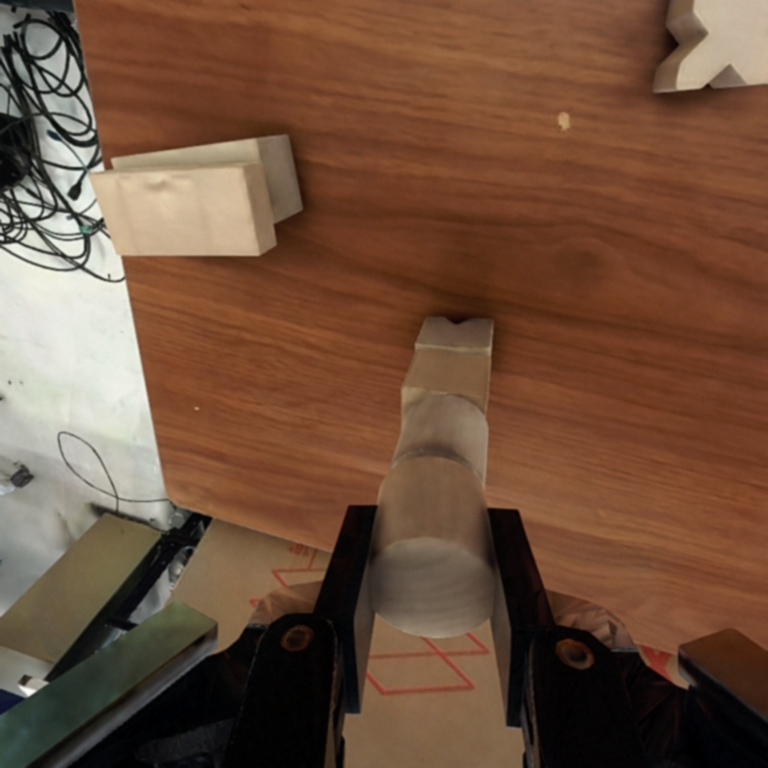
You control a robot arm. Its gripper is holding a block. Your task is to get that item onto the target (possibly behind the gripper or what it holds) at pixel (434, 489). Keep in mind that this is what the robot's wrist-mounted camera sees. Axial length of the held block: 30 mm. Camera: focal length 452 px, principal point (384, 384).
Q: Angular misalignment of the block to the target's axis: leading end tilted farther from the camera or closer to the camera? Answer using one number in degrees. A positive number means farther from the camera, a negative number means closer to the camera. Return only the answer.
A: 8

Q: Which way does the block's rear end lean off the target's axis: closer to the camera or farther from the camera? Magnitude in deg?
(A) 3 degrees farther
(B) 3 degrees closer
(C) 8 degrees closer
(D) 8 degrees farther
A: C

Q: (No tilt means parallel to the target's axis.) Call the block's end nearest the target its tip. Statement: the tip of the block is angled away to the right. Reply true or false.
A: false

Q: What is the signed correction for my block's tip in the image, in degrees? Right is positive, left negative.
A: 7°

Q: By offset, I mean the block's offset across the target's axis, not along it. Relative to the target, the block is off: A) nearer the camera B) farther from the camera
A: A

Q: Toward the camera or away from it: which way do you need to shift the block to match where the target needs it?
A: Away

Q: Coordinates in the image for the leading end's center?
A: (431, 500)

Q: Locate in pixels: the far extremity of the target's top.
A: (427, 522)

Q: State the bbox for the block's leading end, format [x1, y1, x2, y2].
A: [378, 455, 485, 541]

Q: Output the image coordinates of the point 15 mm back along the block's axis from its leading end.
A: (431, 541)

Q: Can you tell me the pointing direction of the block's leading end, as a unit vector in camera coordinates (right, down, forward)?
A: [0.10, -0.41, 0.91]

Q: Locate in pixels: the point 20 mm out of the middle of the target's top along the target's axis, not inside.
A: (423, 543)

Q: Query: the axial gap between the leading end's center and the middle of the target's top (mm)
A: 10.1

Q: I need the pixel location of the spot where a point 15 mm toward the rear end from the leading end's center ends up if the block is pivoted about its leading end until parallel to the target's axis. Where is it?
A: (422, 545)

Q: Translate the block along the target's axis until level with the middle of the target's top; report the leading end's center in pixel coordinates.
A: (436, 475)

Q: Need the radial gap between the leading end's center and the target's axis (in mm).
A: 5.7
